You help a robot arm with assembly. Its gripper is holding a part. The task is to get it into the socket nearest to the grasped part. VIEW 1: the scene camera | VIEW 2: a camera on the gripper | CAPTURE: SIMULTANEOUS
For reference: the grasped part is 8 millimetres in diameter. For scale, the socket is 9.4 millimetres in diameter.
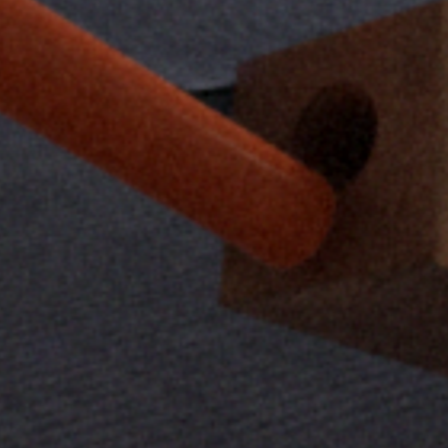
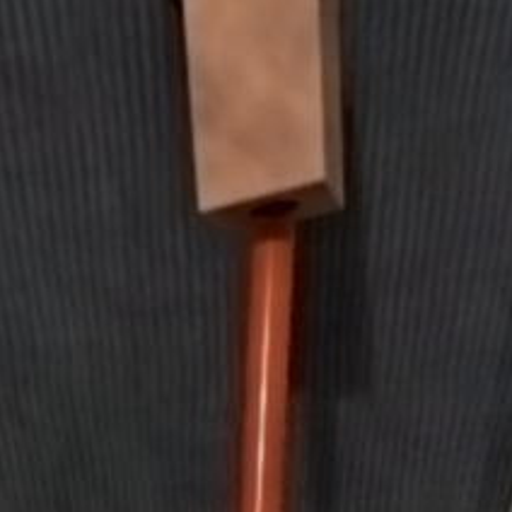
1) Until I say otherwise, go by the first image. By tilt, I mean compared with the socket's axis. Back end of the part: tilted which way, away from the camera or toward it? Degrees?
Away from the camera, 8°

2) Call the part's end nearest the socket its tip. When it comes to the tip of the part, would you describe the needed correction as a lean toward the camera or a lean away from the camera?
Away

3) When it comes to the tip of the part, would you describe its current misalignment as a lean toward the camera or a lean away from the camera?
Toward

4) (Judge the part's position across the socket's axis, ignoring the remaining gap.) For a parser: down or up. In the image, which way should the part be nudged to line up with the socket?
up

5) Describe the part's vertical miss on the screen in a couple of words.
Too far down

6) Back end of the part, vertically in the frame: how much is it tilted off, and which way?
8°, up

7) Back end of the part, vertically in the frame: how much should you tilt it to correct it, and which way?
8°, down

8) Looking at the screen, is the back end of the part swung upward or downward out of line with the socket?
upward

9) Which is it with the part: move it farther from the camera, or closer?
Move it farther from the camera, 1.4 mm.

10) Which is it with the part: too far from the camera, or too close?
Too close to the camera, 1.4 mm.
